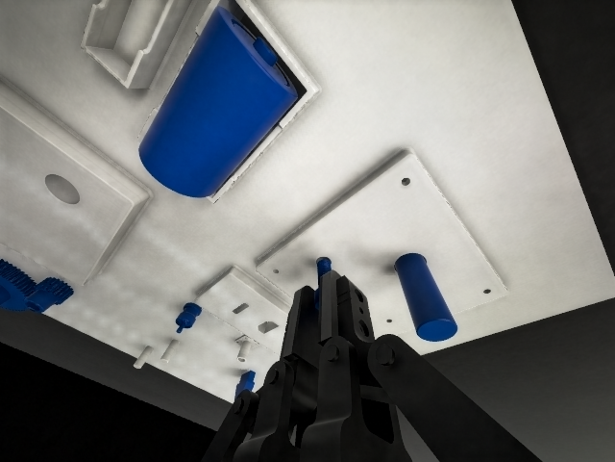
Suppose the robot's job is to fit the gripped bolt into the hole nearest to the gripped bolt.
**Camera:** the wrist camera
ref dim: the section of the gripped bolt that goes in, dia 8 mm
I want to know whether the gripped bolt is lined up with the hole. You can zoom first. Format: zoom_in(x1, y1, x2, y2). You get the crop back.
zoom_in(290, 210, 390, 310)
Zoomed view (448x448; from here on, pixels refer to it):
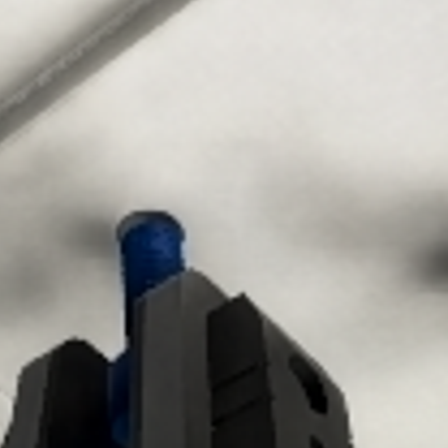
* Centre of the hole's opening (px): [149, 235]
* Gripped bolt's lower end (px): [150, 241]
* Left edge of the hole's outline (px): [116, 233]
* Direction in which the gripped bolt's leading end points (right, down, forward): [-0.01, -0.64, 0.77]
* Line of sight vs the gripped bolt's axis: 48 deg
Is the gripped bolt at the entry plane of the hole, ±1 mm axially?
Yes
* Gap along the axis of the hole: 0.9 mm
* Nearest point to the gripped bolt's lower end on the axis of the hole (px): [149, 240]
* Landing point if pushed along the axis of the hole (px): [151, 236]
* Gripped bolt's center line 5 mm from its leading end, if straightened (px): [149, 267]
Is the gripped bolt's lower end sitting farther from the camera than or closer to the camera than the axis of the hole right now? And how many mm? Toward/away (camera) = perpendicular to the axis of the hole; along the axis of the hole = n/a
Farther, 0.1 mm
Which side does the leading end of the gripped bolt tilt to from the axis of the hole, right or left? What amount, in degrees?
Left, 7 deg
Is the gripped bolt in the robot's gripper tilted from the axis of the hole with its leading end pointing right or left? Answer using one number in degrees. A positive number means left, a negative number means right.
7
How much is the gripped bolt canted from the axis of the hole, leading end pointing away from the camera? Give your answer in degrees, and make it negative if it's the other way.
-6
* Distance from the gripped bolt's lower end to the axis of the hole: 0.2 mm
